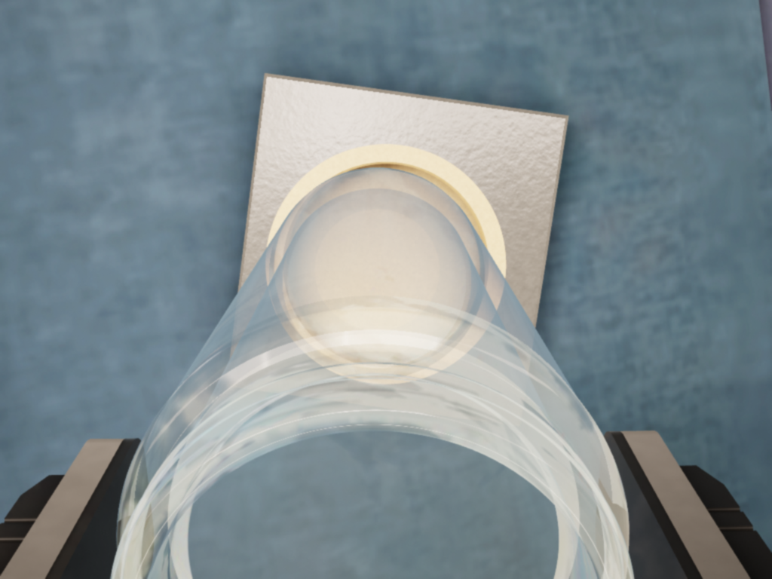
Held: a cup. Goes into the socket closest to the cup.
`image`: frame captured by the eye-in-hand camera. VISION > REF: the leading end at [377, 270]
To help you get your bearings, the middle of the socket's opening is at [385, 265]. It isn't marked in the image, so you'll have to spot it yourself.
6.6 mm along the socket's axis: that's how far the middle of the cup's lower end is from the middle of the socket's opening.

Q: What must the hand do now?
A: Swing the cup's rear end 8.5 degrees toward the top of the picture, pivoting on its leading end. Move the cup 2.7 mm right and 1.0 mm toward the top of the picture. Then guide it straight in.
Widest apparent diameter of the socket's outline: 206 px
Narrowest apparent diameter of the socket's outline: 204 px
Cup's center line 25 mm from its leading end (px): [377, 289]
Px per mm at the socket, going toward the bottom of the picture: 3.0
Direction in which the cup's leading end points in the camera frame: [-0.01, -0.24, 0.97]
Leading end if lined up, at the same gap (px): [385, 267]
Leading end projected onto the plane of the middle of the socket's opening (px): [377, 268]
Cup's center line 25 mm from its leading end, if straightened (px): [375, 276]
